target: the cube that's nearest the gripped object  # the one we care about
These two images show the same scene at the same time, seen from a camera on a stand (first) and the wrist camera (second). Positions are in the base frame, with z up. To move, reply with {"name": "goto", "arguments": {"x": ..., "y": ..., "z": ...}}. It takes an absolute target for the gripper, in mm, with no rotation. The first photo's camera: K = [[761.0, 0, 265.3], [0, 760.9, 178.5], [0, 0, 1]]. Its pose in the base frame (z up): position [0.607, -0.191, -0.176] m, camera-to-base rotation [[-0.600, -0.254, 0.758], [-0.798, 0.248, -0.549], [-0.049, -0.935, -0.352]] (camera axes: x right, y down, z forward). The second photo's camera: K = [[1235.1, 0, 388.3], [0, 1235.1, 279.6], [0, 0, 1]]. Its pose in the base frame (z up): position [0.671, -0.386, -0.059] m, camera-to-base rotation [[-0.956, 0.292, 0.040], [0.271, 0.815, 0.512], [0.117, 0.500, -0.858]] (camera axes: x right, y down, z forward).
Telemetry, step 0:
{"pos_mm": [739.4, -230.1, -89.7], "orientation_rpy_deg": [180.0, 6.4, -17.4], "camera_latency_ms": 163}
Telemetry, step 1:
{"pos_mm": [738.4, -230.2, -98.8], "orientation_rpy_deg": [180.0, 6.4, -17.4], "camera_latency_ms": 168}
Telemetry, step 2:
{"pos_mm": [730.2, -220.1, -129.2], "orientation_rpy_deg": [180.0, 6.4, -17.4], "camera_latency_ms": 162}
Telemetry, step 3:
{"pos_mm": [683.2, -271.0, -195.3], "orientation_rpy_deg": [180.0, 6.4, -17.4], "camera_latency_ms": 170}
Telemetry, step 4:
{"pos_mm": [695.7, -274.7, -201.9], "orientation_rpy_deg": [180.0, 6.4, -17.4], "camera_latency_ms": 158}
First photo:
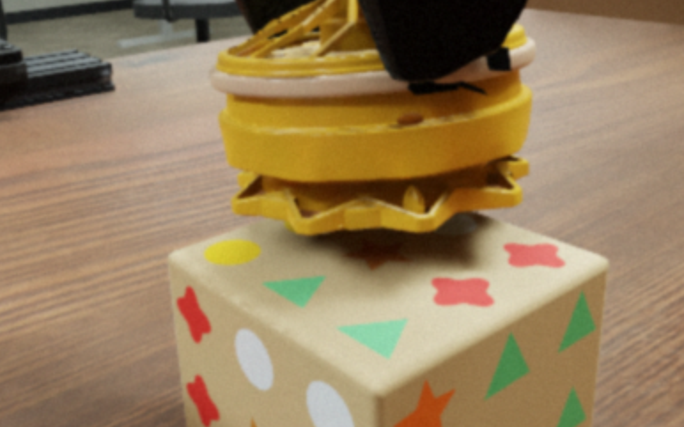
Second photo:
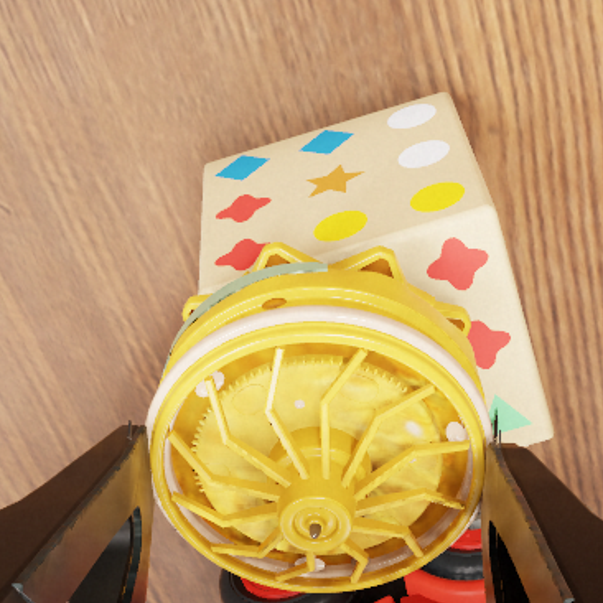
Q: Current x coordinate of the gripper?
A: 695.7 mm
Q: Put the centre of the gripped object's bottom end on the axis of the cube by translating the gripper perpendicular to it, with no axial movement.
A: {"name": "goto", "arguments": {"x": 686.7, "y": -266.6, "z": -201.9}}
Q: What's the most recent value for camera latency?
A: 158 ms
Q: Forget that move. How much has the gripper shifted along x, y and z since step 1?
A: [-42.7, -44.5, -103.1]
